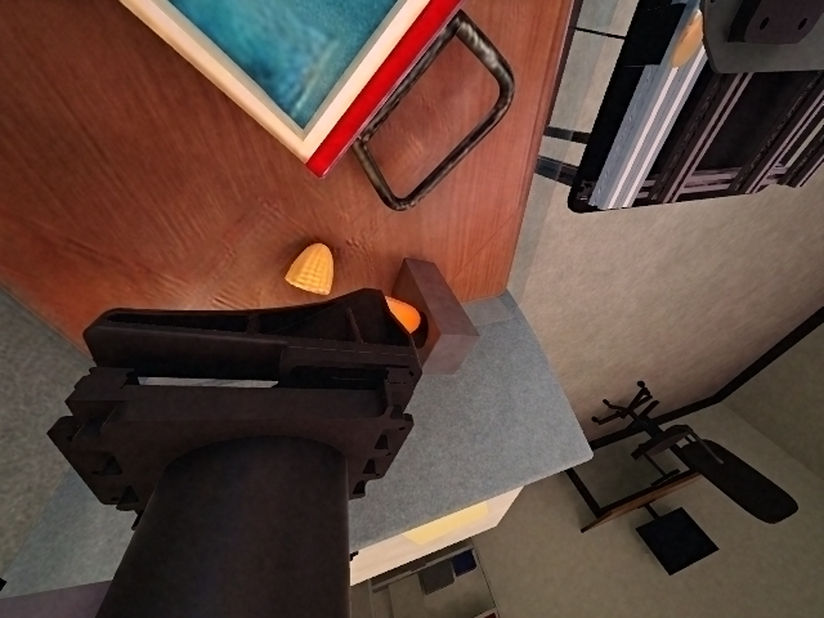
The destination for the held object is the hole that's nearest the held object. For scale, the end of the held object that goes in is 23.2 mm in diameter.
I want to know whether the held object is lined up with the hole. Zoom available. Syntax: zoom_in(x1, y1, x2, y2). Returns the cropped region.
zoom_in(350, 260, 480, 390)
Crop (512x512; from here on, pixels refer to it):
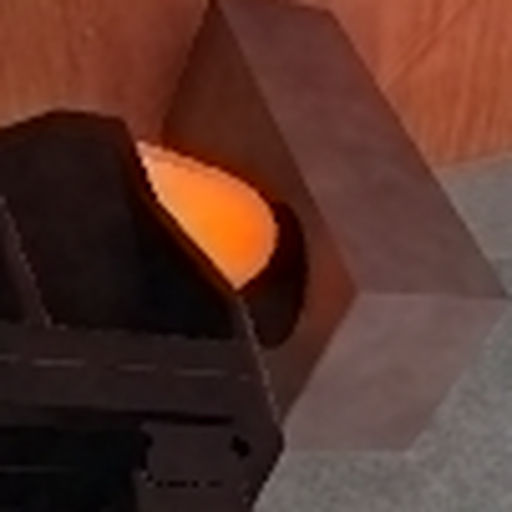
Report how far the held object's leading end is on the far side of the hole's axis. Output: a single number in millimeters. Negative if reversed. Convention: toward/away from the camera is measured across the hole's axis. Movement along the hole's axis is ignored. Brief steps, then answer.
Leading end at (270, 235), hole at (271, 274)
Gap along the axis ≈ 2.7 mm
Pushed straight in, it lands at (283, 236)
Its miss has a component of 9.2 px closer to the camera
Scale that way ≈ 2.39 px/mm
Offset = 9.2 / 2.39 = 3.8 mm
Final answer: -3.8
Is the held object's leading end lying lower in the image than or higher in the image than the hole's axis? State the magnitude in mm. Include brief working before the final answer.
Leading end at (270, 235), hole at (271, 274)
Gap along the axis ≈ 2.7 mm
Pushed straight in, it lands at (283, 236)
Its miss has a component of 39.5 px up in the image
Scale that way ≈ 5.22 px/mm
Offset = 39.5 / 5.22 = 7.6 mm
Final answer: 7.6 mm higher
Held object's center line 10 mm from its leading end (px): (223, 233)
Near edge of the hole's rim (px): (307, 278)
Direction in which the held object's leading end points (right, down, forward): [0.89, 0.04, 0.46]
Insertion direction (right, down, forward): [0.90, 0.09, 0.42]
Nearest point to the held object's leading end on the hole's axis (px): (258, 273)
